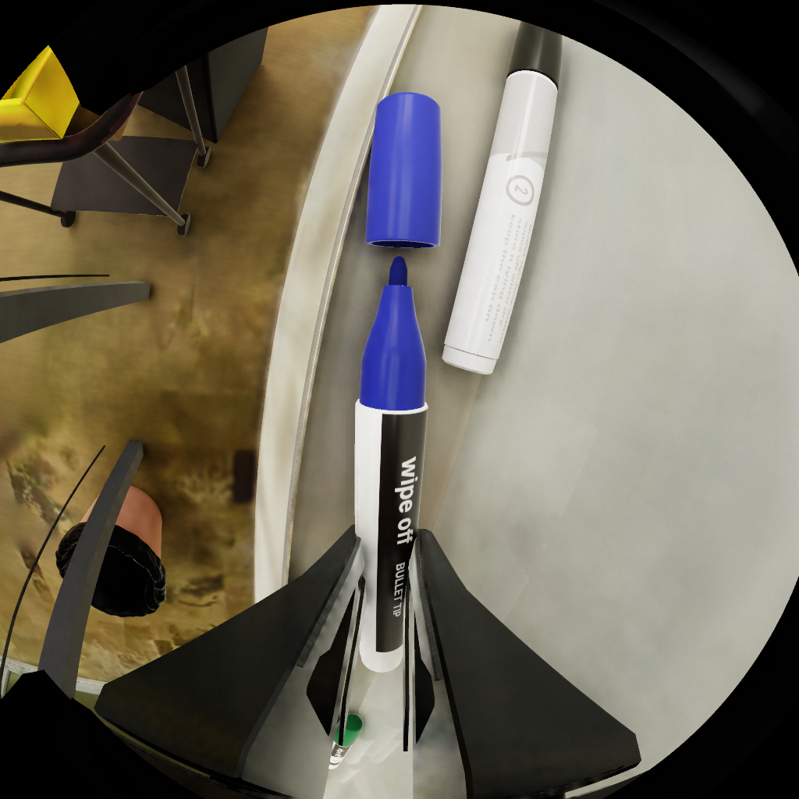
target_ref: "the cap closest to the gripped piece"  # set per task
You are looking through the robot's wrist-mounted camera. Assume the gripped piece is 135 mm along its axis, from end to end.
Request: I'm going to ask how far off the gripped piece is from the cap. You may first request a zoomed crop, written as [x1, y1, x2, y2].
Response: [290, 200, 460, 370]
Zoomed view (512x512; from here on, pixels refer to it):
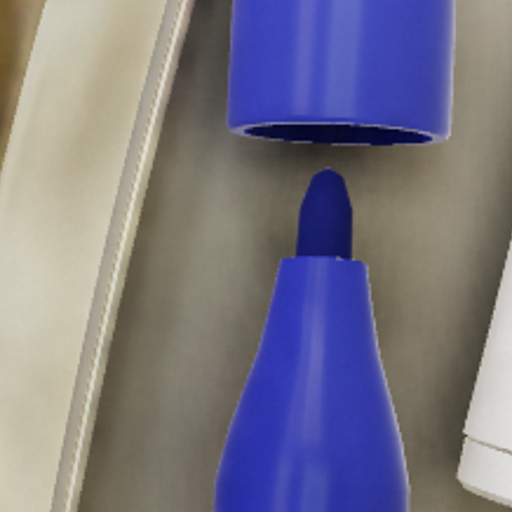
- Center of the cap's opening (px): x=338, y=134
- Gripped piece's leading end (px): x=328, y=166
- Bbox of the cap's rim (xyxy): [243, 123, 432, 143]
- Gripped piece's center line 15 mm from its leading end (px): x=318, y=359
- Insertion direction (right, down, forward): [0.04, -0.94, -0.35]
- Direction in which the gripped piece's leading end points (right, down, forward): [0.05, -0.97, -0.23]
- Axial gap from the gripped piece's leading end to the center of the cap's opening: 3.1 mm
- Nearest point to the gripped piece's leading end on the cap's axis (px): x=336, y=170
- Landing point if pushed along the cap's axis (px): x=330, y=127
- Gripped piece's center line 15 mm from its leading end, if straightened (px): x=320, y=358
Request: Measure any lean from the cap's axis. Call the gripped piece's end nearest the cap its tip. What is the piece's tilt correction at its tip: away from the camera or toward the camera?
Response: The tip needs 7° toward the camera.
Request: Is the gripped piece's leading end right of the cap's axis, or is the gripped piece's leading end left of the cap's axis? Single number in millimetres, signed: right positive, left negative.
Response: -0.7
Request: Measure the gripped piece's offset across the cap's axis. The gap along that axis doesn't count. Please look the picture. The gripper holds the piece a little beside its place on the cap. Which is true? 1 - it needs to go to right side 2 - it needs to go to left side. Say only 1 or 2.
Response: 1
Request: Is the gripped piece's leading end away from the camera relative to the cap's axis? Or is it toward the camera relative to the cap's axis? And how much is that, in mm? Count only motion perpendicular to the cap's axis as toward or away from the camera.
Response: Toward, 5.1 mm
